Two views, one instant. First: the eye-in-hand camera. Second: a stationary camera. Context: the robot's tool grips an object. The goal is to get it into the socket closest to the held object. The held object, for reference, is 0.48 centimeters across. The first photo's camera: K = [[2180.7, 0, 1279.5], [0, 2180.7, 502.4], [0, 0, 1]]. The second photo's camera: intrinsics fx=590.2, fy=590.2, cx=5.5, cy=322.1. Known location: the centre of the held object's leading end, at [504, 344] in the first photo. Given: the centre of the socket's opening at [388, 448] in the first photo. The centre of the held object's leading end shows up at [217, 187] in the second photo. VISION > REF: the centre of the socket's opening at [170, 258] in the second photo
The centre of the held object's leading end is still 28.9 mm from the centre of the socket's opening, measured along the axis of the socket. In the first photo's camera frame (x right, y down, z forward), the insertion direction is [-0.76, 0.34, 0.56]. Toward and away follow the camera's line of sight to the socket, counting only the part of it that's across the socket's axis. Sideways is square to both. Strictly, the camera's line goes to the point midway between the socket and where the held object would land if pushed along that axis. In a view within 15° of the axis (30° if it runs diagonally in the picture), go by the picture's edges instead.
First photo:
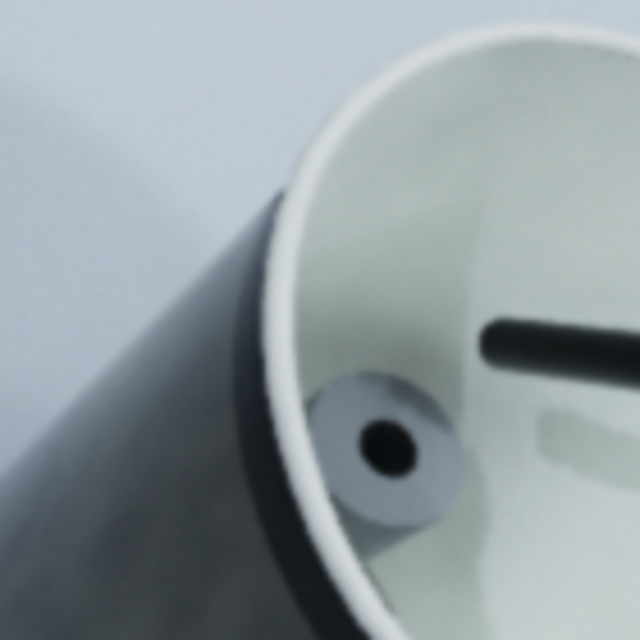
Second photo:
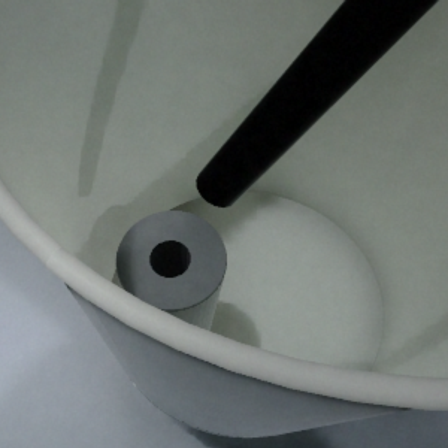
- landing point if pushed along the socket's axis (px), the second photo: [201, 281]
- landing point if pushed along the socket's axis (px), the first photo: [335, 459]
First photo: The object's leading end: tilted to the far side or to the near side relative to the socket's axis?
far side
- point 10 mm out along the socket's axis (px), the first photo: [444, 411]
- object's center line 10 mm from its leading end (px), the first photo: [556, 351]
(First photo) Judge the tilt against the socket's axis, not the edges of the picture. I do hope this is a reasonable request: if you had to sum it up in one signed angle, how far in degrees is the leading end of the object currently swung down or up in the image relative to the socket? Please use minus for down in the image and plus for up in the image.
+17°
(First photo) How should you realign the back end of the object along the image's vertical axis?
Tilt it up
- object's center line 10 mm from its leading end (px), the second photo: [277, 122]
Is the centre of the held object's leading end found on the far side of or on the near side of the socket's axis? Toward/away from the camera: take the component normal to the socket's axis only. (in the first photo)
near side
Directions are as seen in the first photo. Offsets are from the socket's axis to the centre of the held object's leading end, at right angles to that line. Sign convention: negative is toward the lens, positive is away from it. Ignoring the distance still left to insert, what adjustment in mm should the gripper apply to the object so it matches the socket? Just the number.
5.6
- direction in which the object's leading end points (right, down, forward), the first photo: [-0.69, -0.11, 0.71]
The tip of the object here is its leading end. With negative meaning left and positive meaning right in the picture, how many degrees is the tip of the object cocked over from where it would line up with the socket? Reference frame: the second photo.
-25°
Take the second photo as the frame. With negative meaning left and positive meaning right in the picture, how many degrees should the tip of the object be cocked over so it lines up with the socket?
25°
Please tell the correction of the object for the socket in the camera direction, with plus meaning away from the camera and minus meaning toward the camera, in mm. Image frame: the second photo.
+3.3 mm
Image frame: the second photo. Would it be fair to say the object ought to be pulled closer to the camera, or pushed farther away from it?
pushed
